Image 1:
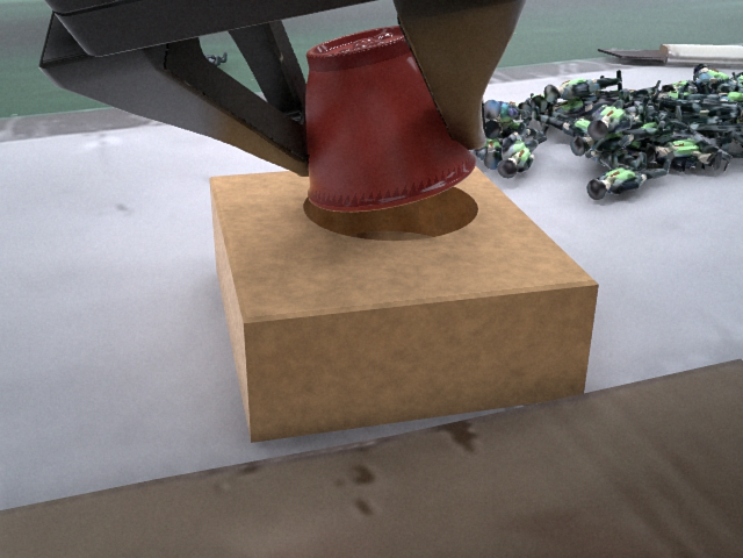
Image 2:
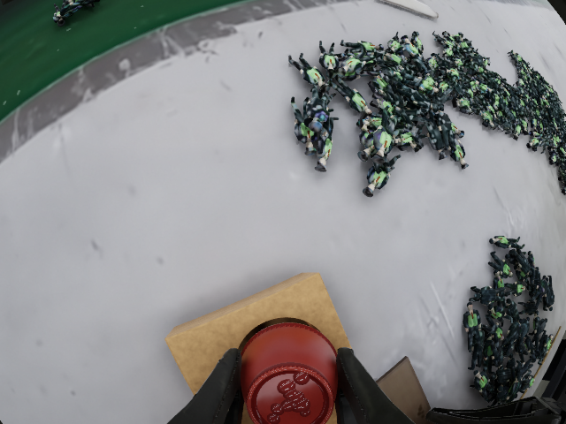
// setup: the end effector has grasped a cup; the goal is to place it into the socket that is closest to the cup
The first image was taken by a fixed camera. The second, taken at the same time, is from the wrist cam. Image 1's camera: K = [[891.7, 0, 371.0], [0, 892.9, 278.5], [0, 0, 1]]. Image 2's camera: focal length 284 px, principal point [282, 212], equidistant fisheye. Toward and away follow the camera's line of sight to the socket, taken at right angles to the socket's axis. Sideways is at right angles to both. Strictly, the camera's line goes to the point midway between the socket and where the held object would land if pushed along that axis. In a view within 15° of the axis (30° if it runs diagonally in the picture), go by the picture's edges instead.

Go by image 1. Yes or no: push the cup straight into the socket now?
No. Swing the cup's back end 12.7° right and 2.3° closer to the camera, pivoting on its leading end. Then push it straight in.
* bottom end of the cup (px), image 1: [391, 179]
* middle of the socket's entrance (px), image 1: [390, 205]
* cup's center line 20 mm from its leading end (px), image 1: [373, 93]
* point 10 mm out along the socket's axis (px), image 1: [391, 163]
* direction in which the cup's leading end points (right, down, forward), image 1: [0.21, 0.89, 0.39]
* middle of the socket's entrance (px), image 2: [284, 364]
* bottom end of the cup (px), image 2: [288, 369]
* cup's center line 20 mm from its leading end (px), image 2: [289, 389]
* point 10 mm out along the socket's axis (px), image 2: [290, 372]
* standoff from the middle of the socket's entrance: 6 mm
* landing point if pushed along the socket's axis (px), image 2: [285, 365]
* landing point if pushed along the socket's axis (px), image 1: [391, 205]
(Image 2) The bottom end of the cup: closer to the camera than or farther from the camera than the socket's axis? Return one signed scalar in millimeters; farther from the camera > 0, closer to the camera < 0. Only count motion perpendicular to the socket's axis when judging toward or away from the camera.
0
